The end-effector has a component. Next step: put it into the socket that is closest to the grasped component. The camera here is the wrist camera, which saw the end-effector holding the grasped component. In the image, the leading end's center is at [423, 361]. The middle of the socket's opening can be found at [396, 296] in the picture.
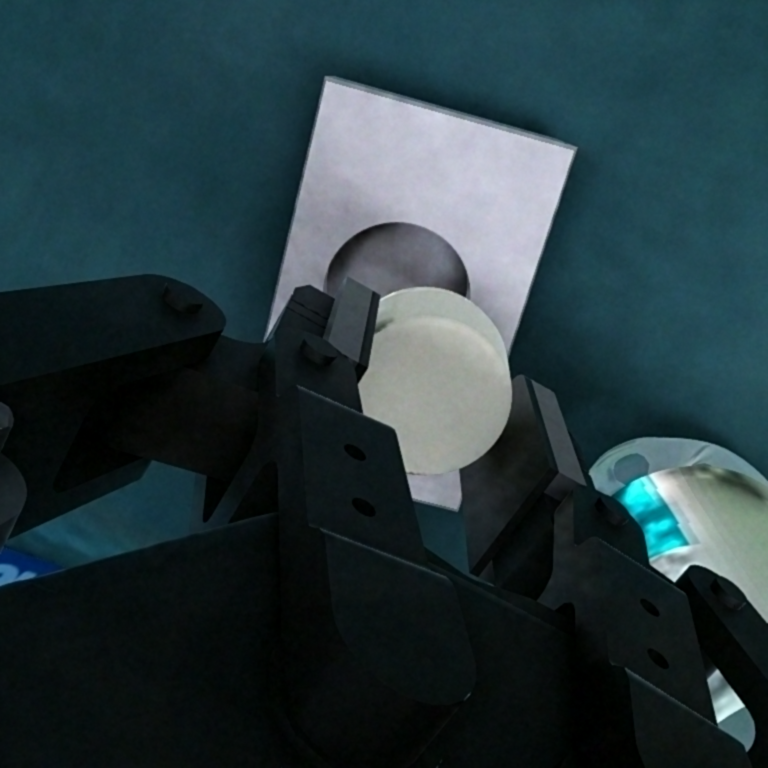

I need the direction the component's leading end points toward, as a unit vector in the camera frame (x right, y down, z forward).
[0.03, -0.38, 0.93]
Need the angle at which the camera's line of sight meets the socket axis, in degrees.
13
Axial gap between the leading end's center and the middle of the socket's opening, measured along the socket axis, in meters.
Unclear when looking along the axis: probably 0.0230 to 0.0440 m. A side view would help.
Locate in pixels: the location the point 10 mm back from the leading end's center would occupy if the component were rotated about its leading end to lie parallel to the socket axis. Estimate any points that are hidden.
[424, 378]
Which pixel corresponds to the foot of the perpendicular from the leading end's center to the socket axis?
[395, 337]
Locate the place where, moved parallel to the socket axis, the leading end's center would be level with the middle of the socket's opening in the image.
[420, 317]
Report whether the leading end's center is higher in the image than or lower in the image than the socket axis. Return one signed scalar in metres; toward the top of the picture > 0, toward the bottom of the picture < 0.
-0.0049
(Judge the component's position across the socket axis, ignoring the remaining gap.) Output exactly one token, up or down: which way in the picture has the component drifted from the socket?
down
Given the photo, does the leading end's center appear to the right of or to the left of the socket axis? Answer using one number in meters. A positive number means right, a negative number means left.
0.0054
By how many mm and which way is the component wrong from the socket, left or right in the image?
5.4 mm right
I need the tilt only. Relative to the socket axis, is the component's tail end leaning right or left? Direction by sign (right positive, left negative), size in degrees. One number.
0
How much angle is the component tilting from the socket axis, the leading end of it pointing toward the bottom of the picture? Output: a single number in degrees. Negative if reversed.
-3
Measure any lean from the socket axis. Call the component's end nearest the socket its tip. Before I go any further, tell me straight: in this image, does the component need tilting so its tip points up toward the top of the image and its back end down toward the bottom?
No
